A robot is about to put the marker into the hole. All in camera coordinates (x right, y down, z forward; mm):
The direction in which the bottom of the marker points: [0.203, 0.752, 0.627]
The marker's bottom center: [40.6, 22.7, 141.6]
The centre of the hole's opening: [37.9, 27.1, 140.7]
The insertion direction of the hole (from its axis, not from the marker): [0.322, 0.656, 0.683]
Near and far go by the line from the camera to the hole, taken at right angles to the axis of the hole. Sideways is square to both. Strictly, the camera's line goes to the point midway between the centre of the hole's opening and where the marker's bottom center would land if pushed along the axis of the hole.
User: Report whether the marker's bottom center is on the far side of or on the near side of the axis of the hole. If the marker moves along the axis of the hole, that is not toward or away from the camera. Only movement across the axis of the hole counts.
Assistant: Far side

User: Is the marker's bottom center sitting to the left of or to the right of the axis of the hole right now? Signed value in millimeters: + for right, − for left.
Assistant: 3.4

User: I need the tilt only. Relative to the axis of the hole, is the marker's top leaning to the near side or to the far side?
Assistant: Far side

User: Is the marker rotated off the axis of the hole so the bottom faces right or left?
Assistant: Left
